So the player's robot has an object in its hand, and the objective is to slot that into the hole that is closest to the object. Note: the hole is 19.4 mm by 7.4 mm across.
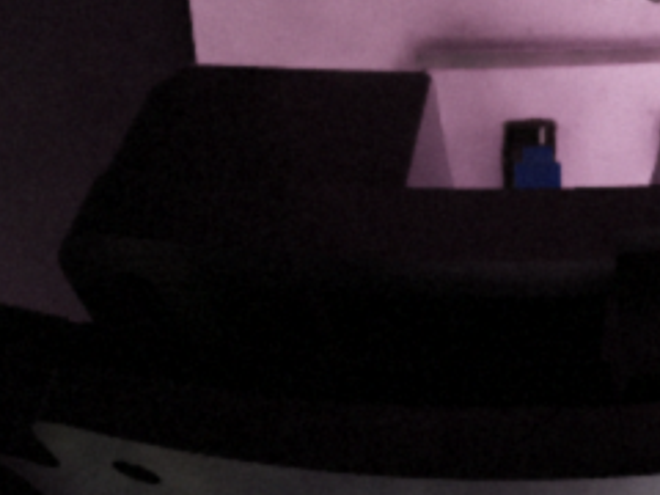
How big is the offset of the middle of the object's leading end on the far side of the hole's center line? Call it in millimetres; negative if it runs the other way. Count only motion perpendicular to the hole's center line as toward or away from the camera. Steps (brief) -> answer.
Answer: Leading end at (538, 179), hole at (528, 165)
Gap along the axis ≈ 2.4 mm
Pushed straight in, it lands at (537, 174)
Its miss has a component of 10.0 px farther from the camera
Scale that way ≈ 3.75 px/mm
Offset = 10.0 / 3.75 = 2.7 mm
So: 2.7

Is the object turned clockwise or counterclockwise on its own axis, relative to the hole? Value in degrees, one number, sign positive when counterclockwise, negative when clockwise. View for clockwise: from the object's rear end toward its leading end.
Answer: 3
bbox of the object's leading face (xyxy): [522, 143, 554, 213]
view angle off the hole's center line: 31°
